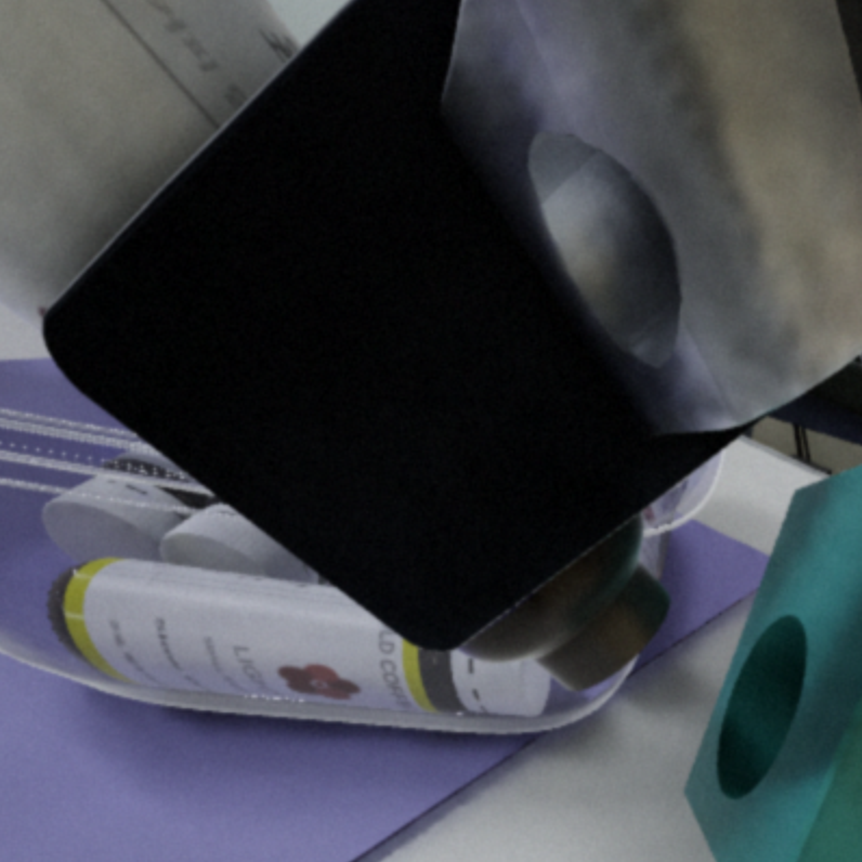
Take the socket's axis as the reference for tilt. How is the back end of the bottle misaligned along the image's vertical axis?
Tilted up

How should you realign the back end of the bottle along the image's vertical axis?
Tilt it down

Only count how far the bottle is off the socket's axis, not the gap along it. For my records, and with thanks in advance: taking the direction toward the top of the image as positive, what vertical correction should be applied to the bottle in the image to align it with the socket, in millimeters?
-1.8 mm

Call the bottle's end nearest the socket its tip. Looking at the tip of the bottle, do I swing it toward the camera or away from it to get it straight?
Toward
